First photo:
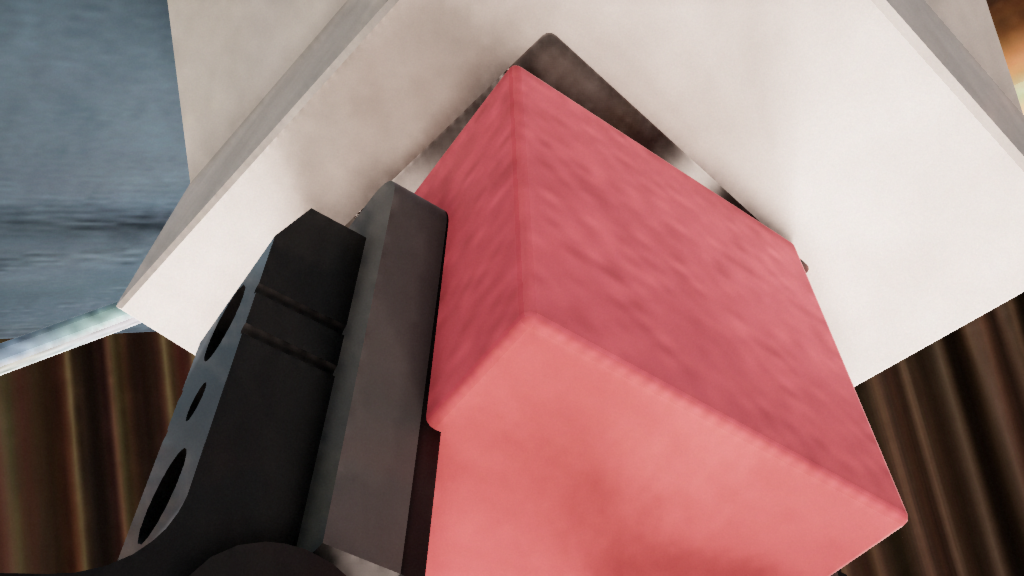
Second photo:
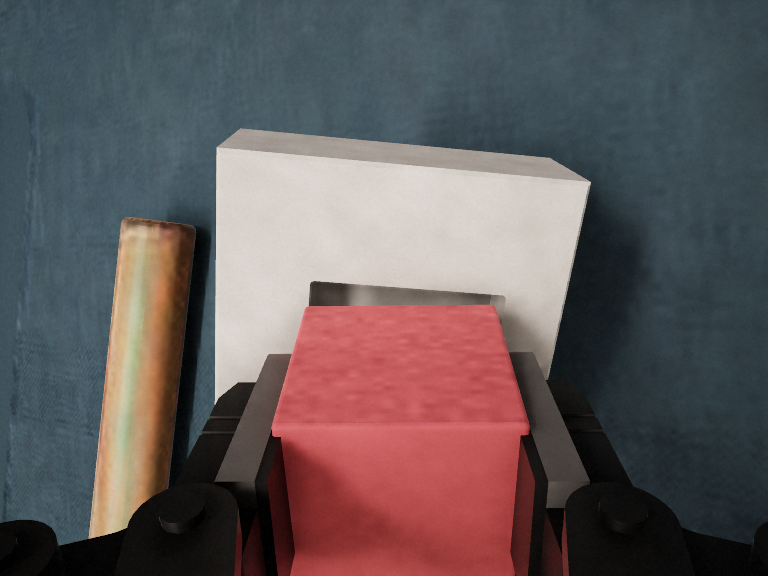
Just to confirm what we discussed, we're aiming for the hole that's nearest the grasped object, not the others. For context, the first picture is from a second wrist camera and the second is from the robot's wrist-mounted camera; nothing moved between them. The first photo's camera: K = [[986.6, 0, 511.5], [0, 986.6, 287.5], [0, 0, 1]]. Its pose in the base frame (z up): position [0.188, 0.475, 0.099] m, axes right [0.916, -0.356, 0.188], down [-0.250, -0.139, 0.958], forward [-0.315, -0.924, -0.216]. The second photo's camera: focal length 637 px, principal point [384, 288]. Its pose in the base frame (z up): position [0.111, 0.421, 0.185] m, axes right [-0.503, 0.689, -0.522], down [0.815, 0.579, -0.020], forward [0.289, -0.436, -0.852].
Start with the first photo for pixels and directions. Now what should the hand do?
Swing the grasped object's back end 6 deg left, pivoting on its leading end. Turn it 7 deg clockwise, as seen from its back end. Then guide it straight in.
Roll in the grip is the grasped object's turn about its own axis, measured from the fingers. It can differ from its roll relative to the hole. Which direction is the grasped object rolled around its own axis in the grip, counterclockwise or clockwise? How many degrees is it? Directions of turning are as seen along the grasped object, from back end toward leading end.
0 deg
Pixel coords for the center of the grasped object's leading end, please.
[553, 278]
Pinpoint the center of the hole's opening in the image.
[554, 264]
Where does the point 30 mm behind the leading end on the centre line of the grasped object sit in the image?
[574, 509]
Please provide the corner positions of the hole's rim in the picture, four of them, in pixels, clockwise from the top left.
[309, 260], [549, 29], [812, 269], [558, 434]
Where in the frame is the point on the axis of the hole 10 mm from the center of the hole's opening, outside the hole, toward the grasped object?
[548, 327]
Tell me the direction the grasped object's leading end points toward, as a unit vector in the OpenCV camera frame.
[-0.02, -0.62, 0.79]
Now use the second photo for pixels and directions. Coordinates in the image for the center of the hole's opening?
[398, 375]
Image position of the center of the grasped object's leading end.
[400, 383]
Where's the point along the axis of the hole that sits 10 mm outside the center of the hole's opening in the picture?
[402, 401]
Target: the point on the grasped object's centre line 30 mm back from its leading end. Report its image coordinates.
[401, 495]
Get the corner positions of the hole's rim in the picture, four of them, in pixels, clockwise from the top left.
[310, 280], [506, 295], [476, 458], [299, 449]
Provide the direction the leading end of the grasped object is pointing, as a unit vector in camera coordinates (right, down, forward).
[0.02, -0.44, 0.90]
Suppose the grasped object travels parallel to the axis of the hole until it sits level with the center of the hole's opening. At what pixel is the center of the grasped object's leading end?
[399, 376]
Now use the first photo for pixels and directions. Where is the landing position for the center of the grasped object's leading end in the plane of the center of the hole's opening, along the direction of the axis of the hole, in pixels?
[554, 262]
